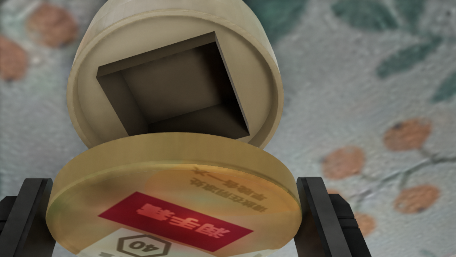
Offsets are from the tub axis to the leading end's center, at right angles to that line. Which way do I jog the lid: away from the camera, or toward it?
toward
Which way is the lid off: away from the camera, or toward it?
away
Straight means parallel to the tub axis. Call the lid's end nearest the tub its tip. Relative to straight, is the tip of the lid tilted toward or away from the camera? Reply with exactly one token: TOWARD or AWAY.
TOWARD
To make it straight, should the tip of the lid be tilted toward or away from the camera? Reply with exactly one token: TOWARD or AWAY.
AWAY
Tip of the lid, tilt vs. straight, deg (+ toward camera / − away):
15°
